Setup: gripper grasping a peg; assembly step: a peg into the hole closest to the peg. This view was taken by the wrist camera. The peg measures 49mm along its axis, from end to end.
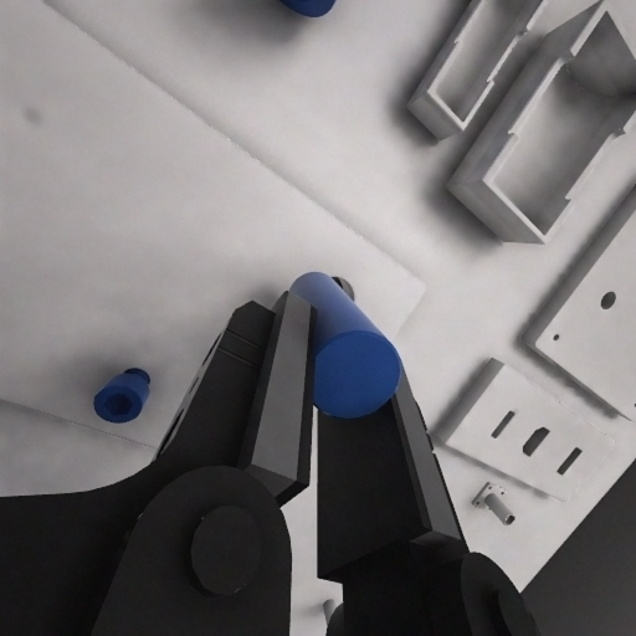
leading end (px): (314, 297)
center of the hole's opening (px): (332, 300)
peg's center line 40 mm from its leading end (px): (342, 353)
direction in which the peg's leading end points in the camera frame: [-0.14, -0.33, 0.93]
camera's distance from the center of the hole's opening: 11.1 cm
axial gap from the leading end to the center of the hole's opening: 14 mm
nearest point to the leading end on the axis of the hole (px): (343, 310)
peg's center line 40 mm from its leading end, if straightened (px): (360, 344)
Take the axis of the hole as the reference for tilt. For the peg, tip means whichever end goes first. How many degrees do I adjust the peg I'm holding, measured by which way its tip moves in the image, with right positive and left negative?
-5°
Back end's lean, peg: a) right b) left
b
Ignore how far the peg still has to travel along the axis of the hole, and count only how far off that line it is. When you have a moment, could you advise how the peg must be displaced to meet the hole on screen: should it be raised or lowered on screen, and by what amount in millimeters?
Lowered, 5 mm
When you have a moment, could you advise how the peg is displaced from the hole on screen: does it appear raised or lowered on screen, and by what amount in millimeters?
Raised, 5 mm
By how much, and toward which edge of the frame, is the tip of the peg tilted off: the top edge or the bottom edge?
2° toward the top edge
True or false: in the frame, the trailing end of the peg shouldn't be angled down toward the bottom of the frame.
True
